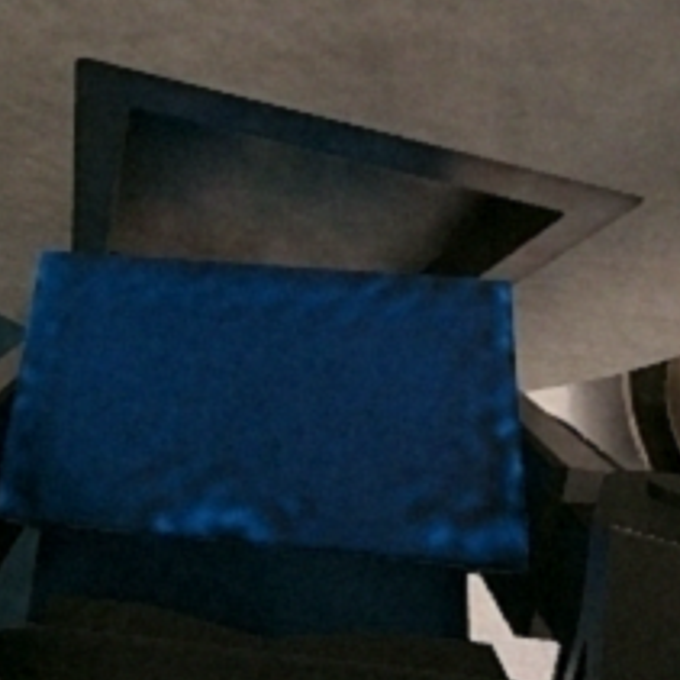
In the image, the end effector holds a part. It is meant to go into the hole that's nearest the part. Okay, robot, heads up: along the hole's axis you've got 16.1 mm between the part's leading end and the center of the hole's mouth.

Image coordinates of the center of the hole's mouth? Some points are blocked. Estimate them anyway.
(282, 263)

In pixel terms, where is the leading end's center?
(256, 344)

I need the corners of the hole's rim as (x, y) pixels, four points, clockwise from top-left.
(123, 103), (568, 212), (371, 354), (100, 295)

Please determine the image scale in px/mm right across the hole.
5.5

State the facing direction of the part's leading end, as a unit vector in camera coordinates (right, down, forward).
[0.10, -0.94, 0.32]

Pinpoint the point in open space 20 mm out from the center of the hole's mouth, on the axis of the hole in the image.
(269, 364)

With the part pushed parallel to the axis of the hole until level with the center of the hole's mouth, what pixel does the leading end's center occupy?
(266, 265)

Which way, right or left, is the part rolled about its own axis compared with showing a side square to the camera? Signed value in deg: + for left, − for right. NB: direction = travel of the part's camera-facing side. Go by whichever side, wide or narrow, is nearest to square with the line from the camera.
-2

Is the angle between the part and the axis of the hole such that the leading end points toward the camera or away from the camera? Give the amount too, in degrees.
toward, 2°

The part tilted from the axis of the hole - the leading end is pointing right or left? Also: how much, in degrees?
left, 3°

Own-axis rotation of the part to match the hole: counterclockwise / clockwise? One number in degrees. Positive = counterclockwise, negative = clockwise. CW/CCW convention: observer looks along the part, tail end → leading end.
-12

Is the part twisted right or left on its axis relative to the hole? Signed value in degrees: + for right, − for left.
-12
